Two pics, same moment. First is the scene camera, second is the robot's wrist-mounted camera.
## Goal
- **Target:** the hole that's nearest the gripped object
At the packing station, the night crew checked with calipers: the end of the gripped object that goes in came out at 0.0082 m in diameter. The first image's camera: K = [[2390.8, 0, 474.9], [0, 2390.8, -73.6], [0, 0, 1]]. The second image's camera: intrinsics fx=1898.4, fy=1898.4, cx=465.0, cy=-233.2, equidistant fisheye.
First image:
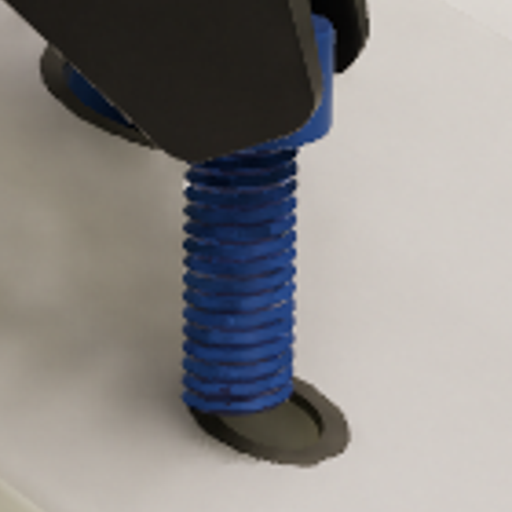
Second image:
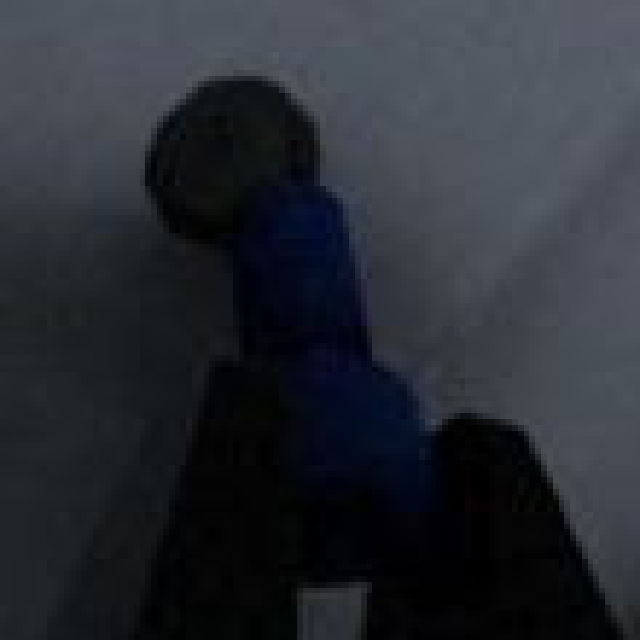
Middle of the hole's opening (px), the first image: [268, 412]
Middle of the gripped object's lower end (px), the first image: [237, 396]
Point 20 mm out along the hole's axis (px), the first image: [354, 186]
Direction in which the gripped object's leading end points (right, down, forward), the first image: [-0.03, 0.99, 0.16]
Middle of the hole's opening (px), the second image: [234, 165]
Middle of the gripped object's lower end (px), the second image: [285, 221]
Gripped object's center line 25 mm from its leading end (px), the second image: [325, 483]
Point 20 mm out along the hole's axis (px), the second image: [340, 282]
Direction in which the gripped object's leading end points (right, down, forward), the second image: [-0.17, -0.42, 0.89]
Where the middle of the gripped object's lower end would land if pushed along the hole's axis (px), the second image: [272, 207]
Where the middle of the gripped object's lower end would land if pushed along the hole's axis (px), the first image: [226, 425]
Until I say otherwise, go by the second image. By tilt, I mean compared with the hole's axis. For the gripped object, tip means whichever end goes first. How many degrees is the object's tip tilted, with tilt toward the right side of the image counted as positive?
14.5°
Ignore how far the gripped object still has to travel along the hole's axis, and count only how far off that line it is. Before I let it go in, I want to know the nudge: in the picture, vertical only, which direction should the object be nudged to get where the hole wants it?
Up
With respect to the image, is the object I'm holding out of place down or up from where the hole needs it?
down
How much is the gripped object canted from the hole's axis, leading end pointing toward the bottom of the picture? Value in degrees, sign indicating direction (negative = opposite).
-14.8
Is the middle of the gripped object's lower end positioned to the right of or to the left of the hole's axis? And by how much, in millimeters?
Right, 3 mm
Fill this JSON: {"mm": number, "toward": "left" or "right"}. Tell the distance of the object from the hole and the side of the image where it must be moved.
{"mm": 3, "toward": "left"}
